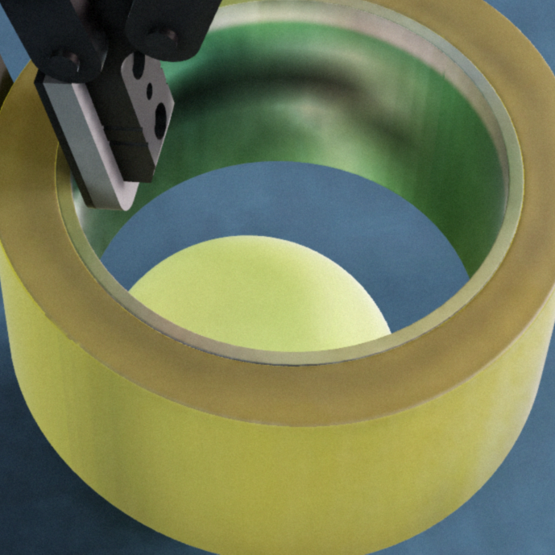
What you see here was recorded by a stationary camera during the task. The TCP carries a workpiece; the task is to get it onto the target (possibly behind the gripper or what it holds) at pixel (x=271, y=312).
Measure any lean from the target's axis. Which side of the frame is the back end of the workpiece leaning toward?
Left
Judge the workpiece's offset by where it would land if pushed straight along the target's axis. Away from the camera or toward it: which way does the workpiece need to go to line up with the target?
away
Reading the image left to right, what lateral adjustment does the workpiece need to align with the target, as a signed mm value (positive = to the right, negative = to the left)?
-2 mm
